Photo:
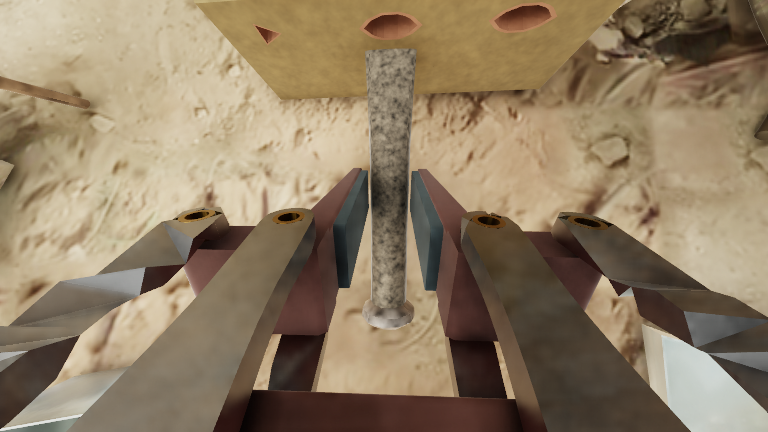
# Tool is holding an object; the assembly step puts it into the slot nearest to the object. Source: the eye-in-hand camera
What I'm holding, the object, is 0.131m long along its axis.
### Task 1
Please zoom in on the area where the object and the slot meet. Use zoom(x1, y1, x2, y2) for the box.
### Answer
zoom(200, 0, 510, 310)
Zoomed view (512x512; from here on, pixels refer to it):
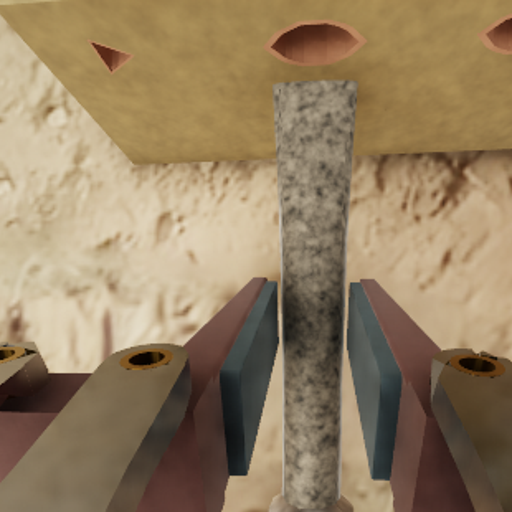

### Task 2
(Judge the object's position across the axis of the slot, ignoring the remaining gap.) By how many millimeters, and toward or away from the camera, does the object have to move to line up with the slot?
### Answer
4.0 mm away from the camera.

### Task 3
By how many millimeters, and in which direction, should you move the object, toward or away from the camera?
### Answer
4.0 mm away from the camera

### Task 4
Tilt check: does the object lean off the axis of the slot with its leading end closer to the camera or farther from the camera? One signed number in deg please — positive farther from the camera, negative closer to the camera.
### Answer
-9

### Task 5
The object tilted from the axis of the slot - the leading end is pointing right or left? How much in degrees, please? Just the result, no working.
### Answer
right, 1 degree

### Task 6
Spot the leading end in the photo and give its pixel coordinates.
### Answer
[314, 82]

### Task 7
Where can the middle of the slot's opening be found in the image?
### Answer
[314, 44]

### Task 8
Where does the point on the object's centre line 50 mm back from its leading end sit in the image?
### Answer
[313, 263]

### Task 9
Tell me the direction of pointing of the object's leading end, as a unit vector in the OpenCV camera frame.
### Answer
[0.01, -1.00, -0.09]

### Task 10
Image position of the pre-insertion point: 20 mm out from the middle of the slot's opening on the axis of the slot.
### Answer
[314, 109]

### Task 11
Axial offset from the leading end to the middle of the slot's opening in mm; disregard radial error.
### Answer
15.1 mm

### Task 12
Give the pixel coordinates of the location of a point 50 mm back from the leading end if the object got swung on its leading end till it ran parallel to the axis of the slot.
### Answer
[315, 257]

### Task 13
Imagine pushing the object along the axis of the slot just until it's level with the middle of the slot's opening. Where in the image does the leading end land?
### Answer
[314, 31]
